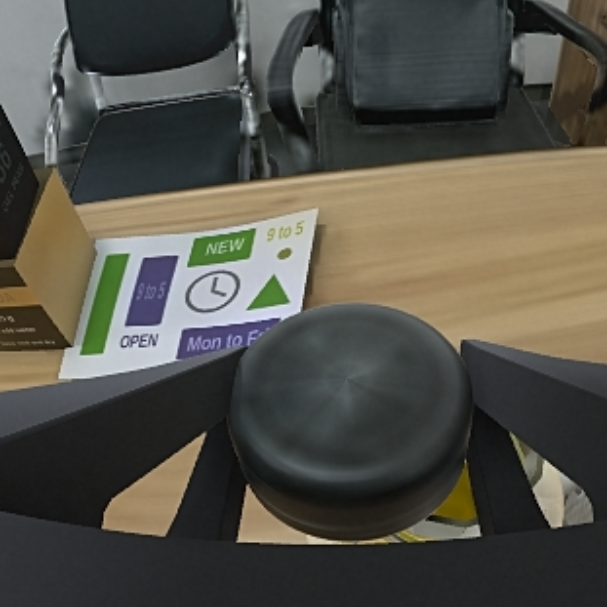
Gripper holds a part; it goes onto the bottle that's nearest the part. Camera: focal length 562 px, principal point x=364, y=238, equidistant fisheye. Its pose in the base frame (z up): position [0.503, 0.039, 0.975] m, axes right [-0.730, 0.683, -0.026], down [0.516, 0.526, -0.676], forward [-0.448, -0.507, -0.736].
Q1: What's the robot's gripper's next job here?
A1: Tilt the part's tail end 2° right and 11° toward the camera, pivoting on its bottom. Shift the part 20.0 mm right and 4.7 mm away from the camera. Then push it straight on.

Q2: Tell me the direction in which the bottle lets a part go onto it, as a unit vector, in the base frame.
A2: [0.00, 0.00, -1.00]

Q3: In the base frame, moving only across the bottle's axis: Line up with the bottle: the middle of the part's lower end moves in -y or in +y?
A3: +y

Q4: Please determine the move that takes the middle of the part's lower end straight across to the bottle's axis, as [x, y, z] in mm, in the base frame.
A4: [-16.3, 12.5, 0.0]

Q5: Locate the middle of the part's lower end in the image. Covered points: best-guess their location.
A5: x=352, y=440

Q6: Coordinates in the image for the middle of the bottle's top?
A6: x=458, y=440

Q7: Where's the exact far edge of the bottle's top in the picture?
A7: x=462, y=362

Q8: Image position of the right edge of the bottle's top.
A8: x=547, y=445

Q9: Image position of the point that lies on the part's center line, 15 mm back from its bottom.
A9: x=348, y=390

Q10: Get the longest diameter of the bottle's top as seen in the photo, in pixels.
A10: 178 px

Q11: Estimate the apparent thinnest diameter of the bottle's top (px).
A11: 162 px

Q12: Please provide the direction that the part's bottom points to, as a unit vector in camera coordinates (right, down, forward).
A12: [0.04, 0.81, 0.59]

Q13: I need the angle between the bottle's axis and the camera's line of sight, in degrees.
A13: 23°

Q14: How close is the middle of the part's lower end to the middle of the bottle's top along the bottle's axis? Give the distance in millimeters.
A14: 6.3 mm

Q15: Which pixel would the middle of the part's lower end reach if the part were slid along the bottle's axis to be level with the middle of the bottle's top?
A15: x=354, y=452

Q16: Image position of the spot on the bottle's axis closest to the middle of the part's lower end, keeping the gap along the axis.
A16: x=462, y=427

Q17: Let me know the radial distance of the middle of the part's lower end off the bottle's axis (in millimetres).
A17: 20.5 mm
